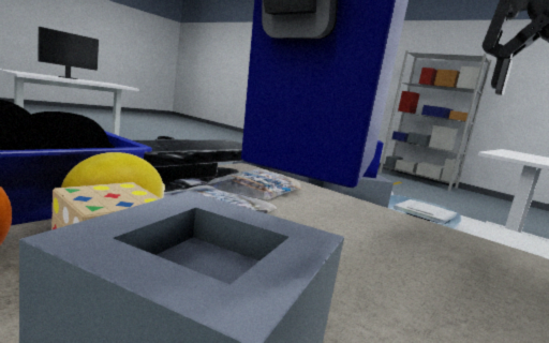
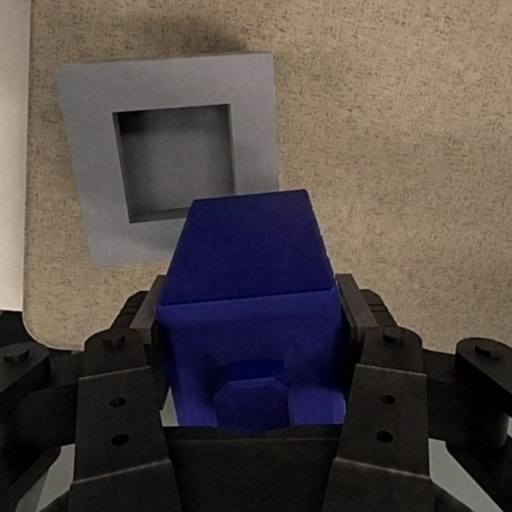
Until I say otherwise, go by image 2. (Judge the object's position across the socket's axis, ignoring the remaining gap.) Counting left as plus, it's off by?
-24 mm
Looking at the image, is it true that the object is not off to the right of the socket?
No
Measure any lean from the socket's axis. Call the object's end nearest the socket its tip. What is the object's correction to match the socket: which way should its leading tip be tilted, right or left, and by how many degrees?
Left, 8 degrees
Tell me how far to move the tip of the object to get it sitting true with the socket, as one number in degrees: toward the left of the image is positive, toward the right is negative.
8°
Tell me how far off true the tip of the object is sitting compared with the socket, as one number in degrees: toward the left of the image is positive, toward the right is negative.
-8°
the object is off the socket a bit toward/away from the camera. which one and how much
away, 31 mm
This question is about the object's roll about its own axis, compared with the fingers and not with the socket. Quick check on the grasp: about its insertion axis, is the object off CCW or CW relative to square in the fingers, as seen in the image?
CCW
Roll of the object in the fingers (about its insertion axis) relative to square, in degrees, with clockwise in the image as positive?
-6°
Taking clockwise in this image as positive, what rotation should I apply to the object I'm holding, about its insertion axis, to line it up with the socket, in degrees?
+2°
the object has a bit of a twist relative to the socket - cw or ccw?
ccw
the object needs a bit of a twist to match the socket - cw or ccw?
cw
